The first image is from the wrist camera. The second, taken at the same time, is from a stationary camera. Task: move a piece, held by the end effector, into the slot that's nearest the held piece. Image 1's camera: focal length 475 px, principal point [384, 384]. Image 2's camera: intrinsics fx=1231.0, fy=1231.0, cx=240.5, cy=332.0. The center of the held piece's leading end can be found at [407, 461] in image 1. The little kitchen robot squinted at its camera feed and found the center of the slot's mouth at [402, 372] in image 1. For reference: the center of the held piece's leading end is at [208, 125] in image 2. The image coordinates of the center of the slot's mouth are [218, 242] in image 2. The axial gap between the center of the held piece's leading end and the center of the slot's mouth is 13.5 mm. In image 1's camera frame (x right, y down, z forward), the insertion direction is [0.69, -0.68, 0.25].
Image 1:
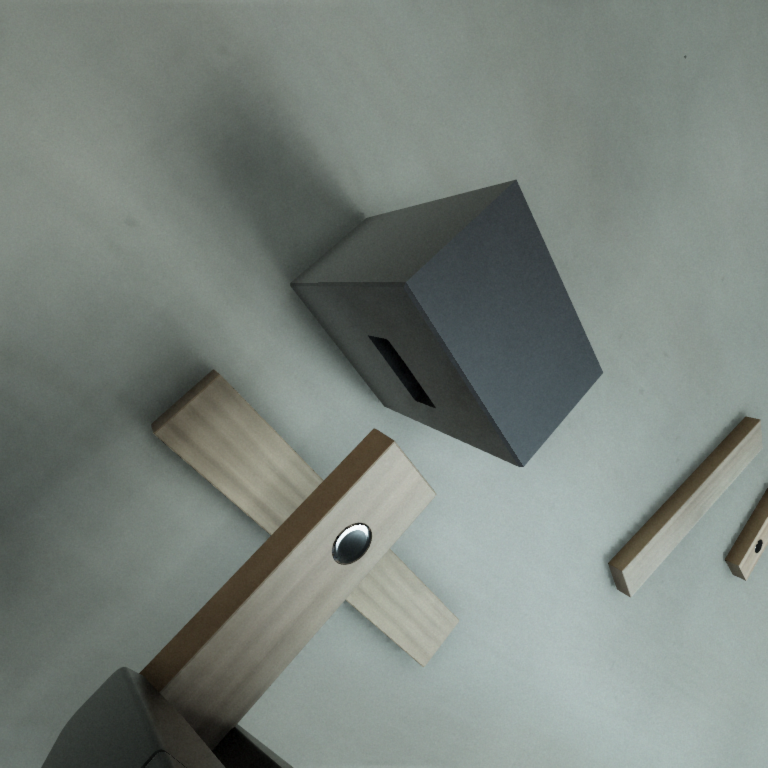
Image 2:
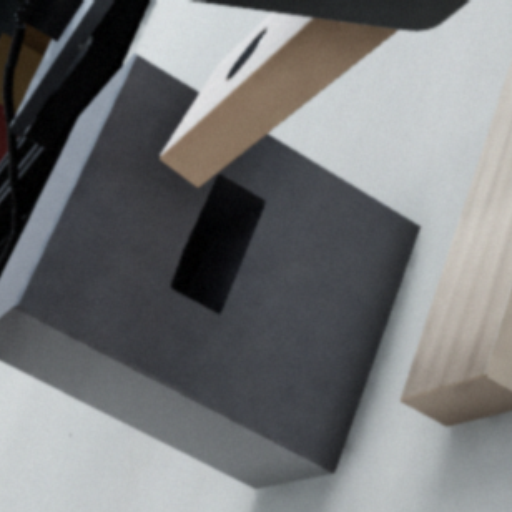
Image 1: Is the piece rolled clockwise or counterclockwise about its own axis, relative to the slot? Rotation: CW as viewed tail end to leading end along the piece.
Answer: Clockwise

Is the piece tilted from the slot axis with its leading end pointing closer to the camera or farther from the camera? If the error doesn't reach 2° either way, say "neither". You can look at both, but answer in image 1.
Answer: neither

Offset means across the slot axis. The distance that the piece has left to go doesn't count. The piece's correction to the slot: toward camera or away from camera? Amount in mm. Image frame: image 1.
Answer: Away from camera, 5 mm.

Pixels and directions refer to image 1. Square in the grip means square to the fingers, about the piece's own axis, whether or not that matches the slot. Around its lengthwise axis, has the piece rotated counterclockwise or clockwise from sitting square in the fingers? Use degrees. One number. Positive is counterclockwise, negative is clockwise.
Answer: -6.7

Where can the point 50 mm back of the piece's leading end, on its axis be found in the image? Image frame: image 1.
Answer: [198, 690]

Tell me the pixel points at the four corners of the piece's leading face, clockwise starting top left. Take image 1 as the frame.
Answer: [374, 426], [395, 439], [438, 494], [416, 479]

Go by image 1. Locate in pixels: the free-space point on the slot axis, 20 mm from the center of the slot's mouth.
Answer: [333, 441]

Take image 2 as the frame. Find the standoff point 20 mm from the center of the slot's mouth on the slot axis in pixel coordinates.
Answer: [282, 201]

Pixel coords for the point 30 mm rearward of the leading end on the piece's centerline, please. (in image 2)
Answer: [319, 27]

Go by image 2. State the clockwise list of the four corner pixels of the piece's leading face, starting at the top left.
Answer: [218, 63], [256, 93], [197, 189], [156, 159]

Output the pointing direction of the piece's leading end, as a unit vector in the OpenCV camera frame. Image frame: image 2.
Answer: [-0.43, 0.21, 0.88]

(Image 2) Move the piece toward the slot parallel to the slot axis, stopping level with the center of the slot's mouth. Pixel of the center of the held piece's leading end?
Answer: [170, 158]

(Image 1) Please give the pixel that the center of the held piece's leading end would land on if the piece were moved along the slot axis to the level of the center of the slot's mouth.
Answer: [454, 410]
